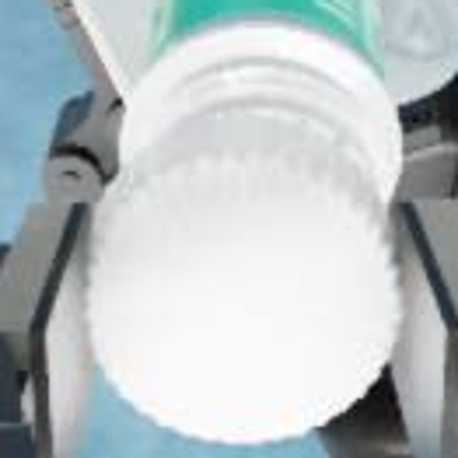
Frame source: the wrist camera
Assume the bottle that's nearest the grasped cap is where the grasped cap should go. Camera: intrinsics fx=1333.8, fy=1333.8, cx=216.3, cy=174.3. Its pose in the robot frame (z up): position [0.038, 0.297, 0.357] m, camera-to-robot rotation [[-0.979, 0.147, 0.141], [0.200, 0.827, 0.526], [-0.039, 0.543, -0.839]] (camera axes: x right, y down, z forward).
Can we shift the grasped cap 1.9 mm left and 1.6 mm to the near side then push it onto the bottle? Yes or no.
No. That move goes the wrong way. Swing the grasped cap's rear end 13° to the far side, pivoting on its leading end. Shift the grasped cap 1.9 mm right and 1.6 mm to the near side. Then slide it straight on.
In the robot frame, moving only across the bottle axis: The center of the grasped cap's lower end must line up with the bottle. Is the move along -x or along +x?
-x
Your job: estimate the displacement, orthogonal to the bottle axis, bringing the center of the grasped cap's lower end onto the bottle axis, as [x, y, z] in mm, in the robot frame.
[-2.2, -1.2, 0.0]
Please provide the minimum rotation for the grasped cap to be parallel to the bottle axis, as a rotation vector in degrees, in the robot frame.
[-12, 4, 0]
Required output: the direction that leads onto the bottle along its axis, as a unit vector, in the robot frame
[0.00, 0.00, -1.00]
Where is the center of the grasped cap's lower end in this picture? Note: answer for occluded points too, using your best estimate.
(241, 256)
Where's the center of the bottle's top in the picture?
(258, 214)
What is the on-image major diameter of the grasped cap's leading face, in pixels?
307
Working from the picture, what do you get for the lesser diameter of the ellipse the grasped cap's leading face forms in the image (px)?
279
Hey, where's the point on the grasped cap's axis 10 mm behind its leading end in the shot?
(241, 292)
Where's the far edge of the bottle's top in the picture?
(254, 311)
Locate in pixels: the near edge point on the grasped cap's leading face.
(244, 110)
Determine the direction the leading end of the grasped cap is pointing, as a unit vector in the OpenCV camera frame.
[0.02, -0.35, 0.94]
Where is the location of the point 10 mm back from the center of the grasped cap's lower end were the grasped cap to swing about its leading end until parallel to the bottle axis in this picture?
(239, 308)
